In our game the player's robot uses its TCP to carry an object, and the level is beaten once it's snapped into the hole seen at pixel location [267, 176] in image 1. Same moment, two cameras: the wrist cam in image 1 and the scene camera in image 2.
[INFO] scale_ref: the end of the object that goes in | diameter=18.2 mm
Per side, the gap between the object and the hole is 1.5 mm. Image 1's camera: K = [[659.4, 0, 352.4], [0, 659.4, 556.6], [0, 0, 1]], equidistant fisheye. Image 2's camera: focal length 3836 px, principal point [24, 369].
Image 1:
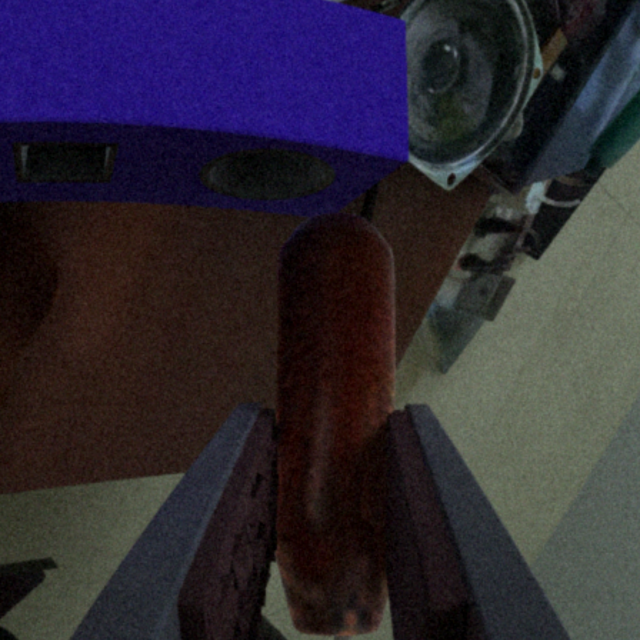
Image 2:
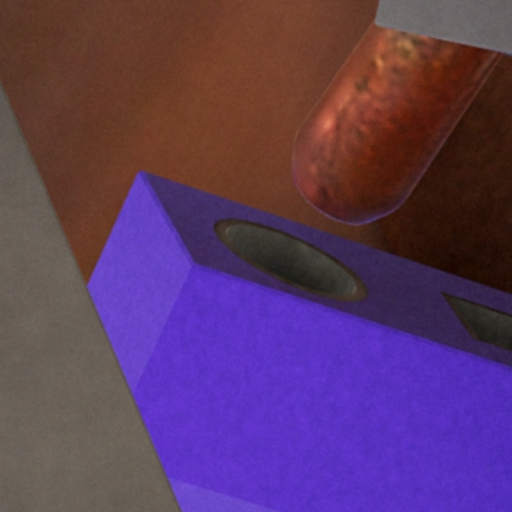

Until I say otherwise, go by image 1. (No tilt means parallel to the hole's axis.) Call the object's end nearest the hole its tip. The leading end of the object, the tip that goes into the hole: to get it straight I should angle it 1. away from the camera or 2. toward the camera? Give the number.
2
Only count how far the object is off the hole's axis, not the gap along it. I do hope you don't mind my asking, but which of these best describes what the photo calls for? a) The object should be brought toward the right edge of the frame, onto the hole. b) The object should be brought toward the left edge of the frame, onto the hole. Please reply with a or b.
b
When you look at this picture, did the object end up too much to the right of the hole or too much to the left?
right
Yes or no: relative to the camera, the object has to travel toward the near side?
No
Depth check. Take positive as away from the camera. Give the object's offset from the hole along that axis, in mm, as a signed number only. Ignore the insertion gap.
-15
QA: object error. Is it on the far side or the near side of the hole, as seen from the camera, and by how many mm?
Near side, 15 mm
